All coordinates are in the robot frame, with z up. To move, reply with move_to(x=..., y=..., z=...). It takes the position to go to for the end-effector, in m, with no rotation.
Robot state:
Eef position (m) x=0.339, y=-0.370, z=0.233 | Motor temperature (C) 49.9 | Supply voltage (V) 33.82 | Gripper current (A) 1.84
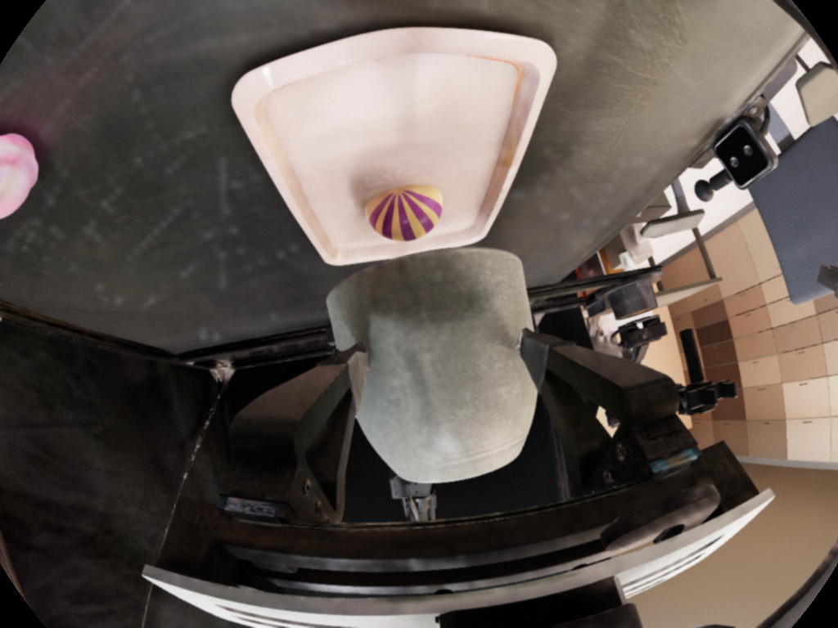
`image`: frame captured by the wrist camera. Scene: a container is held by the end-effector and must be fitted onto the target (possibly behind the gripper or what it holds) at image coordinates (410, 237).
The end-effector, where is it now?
x=0.339, y=-0.370, z=0.233
